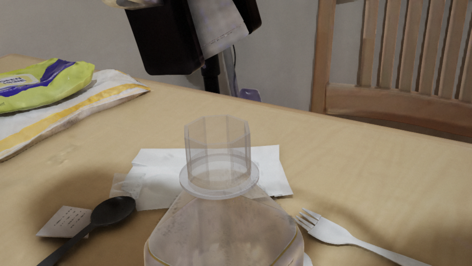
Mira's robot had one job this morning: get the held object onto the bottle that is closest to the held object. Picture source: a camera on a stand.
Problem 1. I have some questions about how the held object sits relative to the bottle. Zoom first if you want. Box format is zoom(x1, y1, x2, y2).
zoom(120, 10, 340, 230)
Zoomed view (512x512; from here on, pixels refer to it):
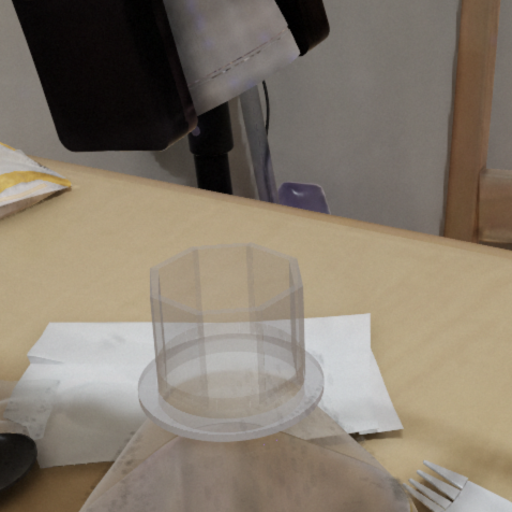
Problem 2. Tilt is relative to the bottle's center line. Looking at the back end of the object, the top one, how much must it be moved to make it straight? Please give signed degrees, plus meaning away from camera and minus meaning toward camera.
-13°
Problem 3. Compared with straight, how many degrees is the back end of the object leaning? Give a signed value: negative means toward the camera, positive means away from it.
+13°
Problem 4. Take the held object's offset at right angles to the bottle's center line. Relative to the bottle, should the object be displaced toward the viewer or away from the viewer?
Toward the viewer
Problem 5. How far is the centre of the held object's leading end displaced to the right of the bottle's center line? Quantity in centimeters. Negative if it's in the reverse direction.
-0.1
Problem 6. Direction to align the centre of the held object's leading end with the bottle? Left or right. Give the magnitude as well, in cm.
right, 0.1 cm
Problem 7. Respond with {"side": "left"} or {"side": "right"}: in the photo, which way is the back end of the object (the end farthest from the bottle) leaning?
{"side": "left"}
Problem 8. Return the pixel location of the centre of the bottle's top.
x=225, y=276
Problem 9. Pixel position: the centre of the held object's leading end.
x=208, y=98
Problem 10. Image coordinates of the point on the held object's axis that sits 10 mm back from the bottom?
x=179, y=39
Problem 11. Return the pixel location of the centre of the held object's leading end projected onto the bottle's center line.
x=214, y=103
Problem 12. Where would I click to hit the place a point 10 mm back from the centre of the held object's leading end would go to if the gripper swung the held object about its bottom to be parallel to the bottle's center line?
x=204, y=35
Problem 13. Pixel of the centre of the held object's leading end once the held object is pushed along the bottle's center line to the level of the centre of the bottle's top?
x=219, y=269
